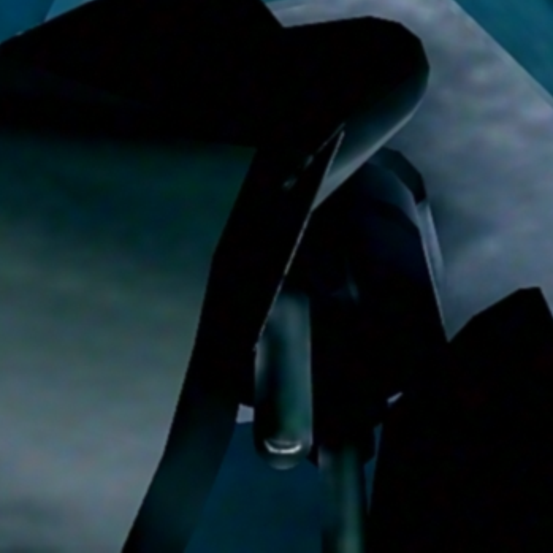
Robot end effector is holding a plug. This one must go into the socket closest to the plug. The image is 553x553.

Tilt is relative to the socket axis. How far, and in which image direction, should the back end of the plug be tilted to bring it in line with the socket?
2° to the left
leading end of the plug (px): (311, 267)
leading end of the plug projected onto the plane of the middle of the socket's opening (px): (311, 221)
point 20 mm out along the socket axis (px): (305, 421)
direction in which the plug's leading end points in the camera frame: [-0.03, -0.53, 0.85]
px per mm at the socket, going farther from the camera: 6.2
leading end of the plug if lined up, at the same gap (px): (307, 298)
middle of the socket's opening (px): (308, 251)
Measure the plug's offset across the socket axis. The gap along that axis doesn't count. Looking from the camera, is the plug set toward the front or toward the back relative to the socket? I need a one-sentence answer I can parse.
It is set toward the front.
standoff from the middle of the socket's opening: 6.3 mm
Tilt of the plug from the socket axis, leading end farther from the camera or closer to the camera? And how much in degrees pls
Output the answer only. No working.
farther, 7 degrees
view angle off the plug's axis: 43 degrees
